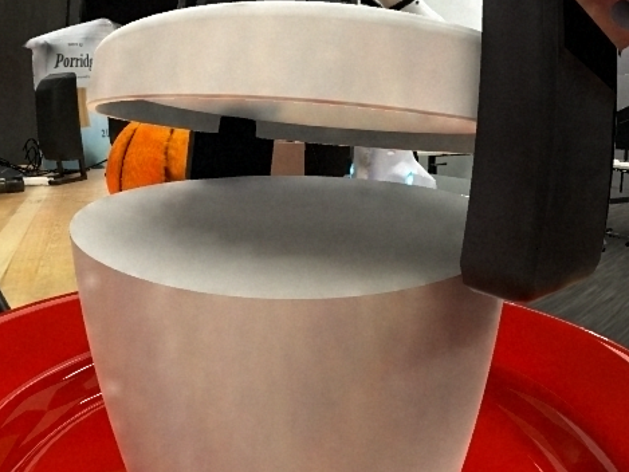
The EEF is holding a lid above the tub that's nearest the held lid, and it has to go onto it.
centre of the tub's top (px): (290, 206)
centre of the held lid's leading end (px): (326, 136)
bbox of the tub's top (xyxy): [70, 174, 512, 298]
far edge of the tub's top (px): (297, 174)
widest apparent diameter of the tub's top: 442 px
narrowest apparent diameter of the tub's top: 123 px
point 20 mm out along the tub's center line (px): (292, 88)
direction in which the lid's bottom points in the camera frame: [-0.09, 1.00, -0.02]
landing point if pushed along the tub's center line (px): (324, 204)
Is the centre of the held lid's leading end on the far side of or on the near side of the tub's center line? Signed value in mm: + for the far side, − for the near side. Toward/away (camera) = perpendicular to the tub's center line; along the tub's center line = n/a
2
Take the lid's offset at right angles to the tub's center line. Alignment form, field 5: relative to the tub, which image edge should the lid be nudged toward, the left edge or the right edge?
Left edge
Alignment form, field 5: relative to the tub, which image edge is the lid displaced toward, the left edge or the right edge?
Right edge
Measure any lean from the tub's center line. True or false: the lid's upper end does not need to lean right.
true
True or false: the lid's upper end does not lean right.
false
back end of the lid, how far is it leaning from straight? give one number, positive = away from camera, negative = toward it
+7°
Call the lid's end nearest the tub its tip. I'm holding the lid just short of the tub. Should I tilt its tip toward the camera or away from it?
Away from the camera.
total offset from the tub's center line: 6 mm
